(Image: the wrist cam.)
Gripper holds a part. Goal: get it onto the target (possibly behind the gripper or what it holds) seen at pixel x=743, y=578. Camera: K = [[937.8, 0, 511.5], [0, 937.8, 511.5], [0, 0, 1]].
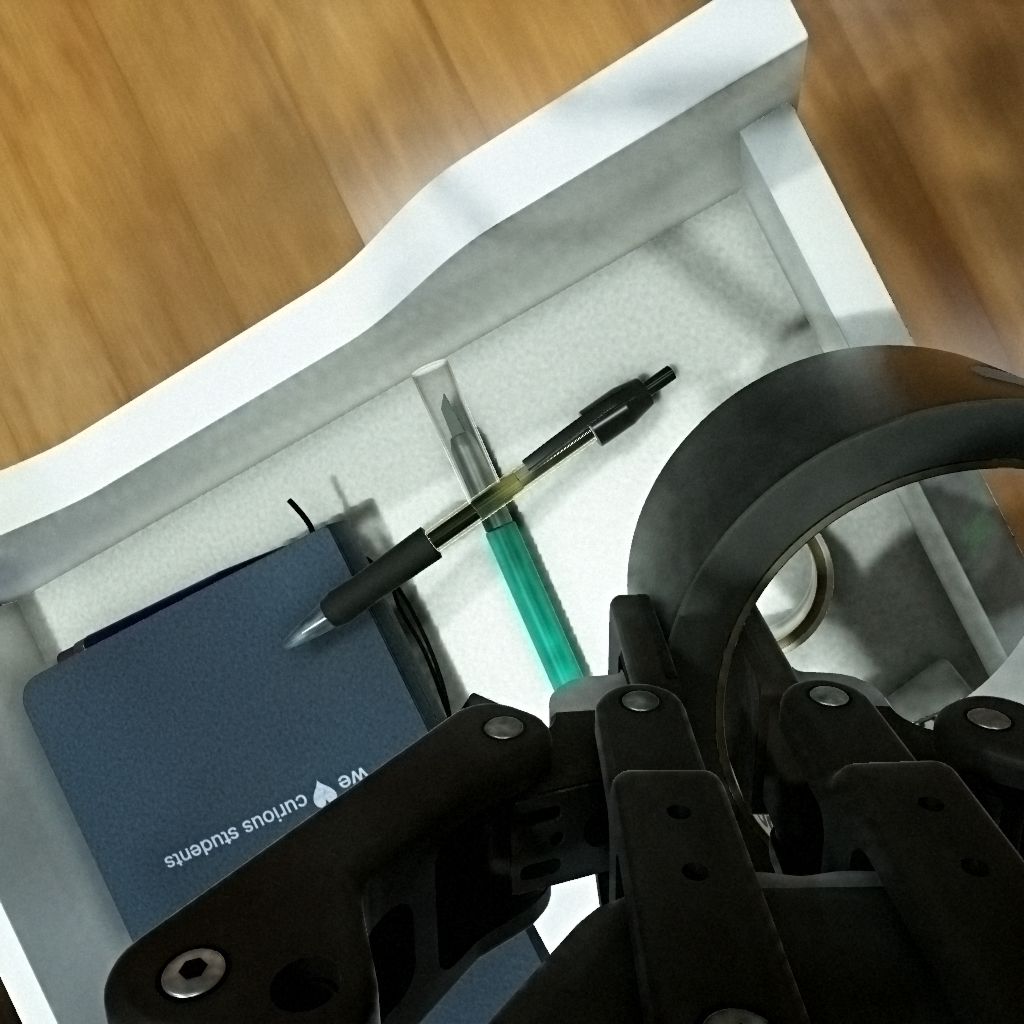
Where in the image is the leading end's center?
(860, 576)
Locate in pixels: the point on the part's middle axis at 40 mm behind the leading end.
(942, 672)
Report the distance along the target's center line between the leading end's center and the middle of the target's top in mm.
Hard to tell from nearly end-on: roughly 46 to 74 mm. A side view would help.
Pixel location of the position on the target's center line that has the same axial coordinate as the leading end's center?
(740, 627)
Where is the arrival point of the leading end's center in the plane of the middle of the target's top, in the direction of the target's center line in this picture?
(834, 538)
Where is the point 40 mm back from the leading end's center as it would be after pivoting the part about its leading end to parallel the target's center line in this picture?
(886, 615)
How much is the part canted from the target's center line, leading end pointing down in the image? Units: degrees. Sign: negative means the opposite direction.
-14
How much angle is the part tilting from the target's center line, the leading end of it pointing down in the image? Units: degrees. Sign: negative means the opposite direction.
-14
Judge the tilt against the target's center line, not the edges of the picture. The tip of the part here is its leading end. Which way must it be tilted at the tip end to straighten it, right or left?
right
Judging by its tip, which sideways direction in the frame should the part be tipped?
Right
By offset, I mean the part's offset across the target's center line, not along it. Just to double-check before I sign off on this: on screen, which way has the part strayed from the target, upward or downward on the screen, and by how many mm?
Upward, 12.2 mm
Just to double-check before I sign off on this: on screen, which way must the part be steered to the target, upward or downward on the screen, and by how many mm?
Downward, 12.2 mm
